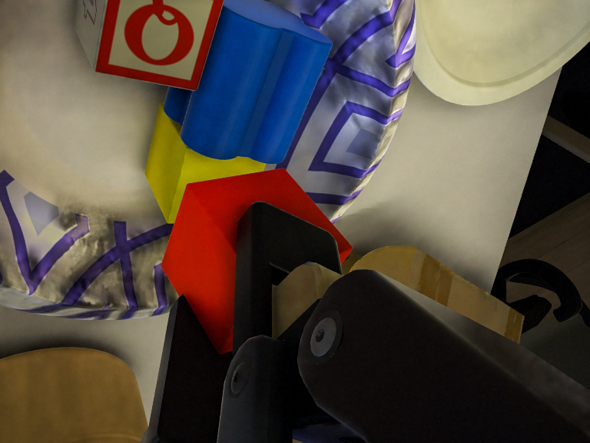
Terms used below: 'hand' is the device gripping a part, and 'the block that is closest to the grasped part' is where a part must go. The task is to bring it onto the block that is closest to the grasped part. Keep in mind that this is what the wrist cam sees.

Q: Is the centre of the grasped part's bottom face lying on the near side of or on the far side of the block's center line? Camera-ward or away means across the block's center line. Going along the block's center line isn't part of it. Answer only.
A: near side
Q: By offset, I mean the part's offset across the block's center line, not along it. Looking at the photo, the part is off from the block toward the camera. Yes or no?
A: Yes
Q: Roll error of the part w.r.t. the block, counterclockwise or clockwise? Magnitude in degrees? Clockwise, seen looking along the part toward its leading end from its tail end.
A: counterclockwise, 3°
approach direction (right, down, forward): [-0.47, -0.62, 0.63]
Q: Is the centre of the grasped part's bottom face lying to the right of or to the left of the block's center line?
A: left
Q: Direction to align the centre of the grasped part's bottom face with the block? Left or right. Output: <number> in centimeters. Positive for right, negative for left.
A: +0.34
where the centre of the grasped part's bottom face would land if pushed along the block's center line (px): (186, 156)
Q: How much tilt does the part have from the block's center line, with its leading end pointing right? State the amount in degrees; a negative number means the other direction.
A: -4
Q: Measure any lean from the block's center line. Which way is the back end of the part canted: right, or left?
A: It's canted right.
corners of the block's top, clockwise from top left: (186, 147), (271, 152), (245, 222), (166, 225)
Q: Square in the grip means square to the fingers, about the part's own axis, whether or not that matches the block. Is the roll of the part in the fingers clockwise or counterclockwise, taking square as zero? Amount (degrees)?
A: counterclockwise, 13°
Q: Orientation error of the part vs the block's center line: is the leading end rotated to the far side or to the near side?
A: near side
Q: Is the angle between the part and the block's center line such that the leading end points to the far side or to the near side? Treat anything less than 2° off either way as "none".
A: near side
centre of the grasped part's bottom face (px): (222, 216)
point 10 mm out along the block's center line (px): (230, 207)
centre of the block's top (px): (219, 188)
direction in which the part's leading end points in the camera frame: [-0.58, -0.70, 0.42]
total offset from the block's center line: 1.77 cm
